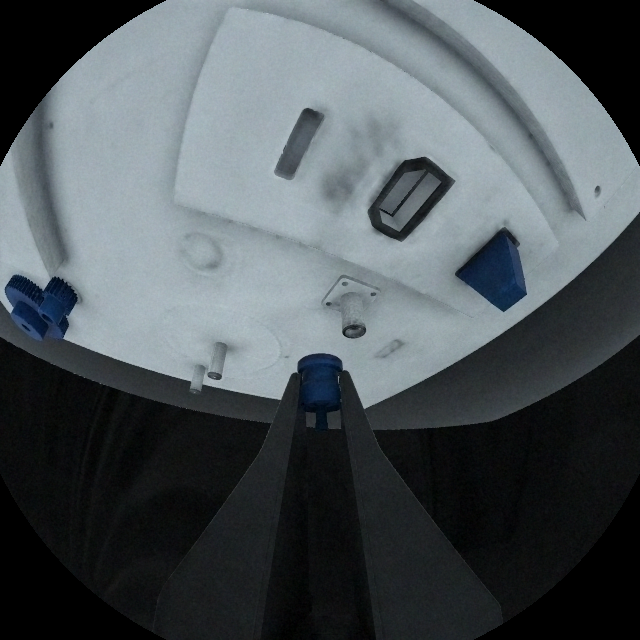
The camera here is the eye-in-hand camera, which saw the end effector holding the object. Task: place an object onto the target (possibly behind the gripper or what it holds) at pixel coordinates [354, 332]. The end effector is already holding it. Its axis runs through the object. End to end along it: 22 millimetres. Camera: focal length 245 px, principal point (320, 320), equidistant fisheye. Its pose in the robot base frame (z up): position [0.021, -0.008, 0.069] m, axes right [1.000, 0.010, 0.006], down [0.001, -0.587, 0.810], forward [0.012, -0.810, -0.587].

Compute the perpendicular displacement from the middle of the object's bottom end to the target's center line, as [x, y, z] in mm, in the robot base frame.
[11.9, 0.9, 0.0]
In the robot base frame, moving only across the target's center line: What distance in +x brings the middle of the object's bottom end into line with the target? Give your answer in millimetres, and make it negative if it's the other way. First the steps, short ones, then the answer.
Move right ≈ 12.0 mm, along [1.00, 0.10, 0.00]
Move away from the camera ≈ 0.2 mm, along [0.10, -1.00, 0.00]
x: 12.0 × 1.0 + 0.2 × 0.1 = 12.0 mm
Answer: 12.0
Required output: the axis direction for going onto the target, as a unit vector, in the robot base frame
[0.00, 0.00, -1.00]
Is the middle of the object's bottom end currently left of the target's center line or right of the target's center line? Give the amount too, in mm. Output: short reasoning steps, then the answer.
Leading end at (319, 363), target at (354, 332)
Gap along the axis ≈ 11.1 mm
Pushed straight on, it lands at (319, 334)
Its miss has a component of 34.8 px left
Scale that way ≈ 2.9 px/mm
Offset = 34.8 / 2.9 = 12.0 mm
Answer: 12.0 mm left
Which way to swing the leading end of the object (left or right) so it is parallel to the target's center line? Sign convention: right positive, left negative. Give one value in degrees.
1
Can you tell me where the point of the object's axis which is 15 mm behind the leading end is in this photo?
(321, 408)
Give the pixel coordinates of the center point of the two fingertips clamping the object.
(323, 384)
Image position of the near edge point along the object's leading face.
(317, 352)
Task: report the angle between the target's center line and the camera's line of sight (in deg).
57
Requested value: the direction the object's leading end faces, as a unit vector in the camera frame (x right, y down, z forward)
[-0.02, -0.81, 0.59]
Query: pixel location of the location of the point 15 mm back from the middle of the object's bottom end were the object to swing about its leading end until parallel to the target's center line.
(320, 408)
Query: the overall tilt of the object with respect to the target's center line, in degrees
1
